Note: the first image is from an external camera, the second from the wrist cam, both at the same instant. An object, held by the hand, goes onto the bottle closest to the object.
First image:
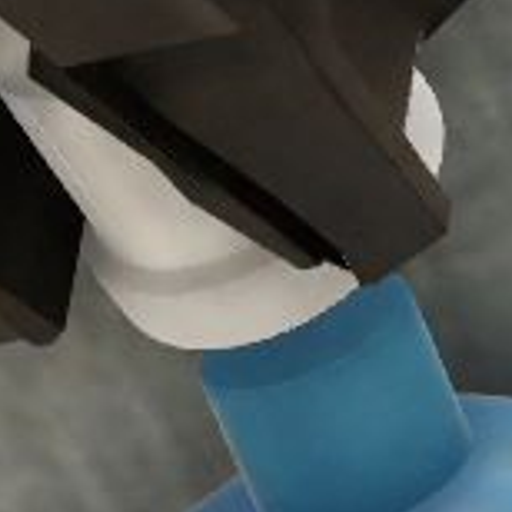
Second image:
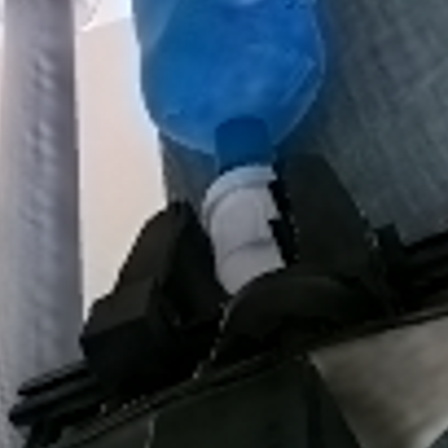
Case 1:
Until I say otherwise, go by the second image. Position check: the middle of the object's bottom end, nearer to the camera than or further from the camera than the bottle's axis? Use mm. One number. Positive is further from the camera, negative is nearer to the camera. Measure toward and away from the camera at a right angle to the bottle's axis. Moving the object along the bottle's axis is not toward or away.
+3

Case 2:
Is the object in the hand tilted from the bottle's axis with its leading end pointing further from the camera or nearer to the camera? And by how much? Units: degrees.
further, 18°

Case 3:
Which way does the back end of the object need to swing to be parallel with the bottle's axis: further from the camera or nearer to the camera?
further
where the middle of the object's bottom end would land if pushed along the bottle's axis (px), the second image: (249,178)
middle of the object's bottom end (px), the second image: (254,204)
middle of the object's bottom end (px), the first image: (282,205)
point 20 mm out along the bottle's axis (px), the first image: (192,73)
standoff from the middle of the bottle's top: 8 mm
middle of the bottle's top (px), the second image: (248,172)
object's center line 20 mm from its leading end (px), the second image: (260,262)

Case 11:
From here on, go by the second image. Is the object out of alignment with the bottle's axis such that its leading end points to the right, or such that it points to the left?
right

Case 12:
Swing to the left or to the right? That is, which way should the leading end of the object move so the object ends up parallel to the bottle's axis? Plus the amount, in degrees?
left, 3°
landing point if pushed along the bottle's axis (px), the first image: (324,305)
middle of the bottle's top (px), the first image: (301,326)
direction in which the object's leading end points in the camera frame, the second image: [-0.06, -0.56, 0.83]
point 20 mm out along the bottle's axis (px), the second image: (261,241)

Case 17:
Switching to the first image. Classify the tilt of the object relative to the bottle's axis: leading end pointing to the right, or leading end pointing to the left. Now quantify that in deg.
right, 12°

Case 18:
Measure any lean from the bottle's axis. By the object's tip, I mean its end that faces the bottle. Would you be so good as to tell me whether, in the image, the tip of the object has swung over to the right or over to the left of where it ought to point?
It has swung 12° over to the right.
